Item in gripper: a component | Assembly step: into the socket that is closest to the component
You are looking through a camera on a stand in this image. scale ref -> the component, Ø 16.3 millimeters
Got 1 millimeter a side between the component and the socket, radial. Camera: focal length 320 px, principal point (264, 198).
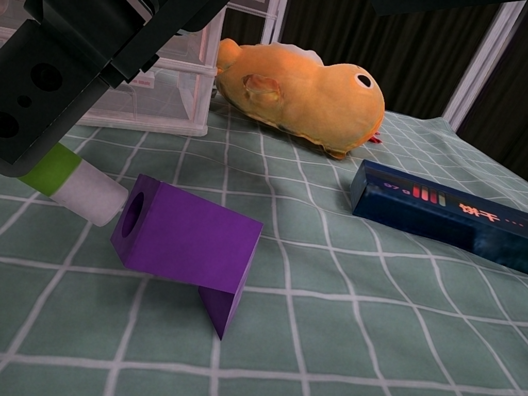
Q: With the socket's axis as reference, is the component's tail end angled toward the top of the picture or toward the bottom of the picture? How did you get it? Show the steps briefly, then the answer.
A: Leading end at (114, 208)
20 mm back along its center line: (62, 175)
If it were straight, that would be at (53, 188)
The difference has a component of 15.1 px toward the top of the picture
At about 3.07 px/mm, that's 15.1 / 3.07 = 4.9 mm
Its tail end leans asin(4.9 / 20) = 14° that way, so its leading end points toward the bottom of the picture
Final answer: Up
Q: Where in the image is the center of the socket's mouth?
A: (132, 214)
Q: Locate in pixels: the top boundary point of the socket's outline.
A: (141, 191)
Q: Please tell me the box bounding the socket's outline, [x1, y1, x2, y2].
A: [121, 191, 143, 237]
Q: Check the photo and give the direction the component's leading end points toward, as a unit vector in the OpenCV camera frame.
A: [0.63, 0.57, 0.53]
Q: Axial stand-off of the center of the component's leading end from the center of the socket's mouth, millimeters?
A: 6.7 mm
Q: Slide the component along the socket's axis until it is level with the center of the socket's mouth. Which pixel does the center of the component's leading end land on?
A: (132, 214)
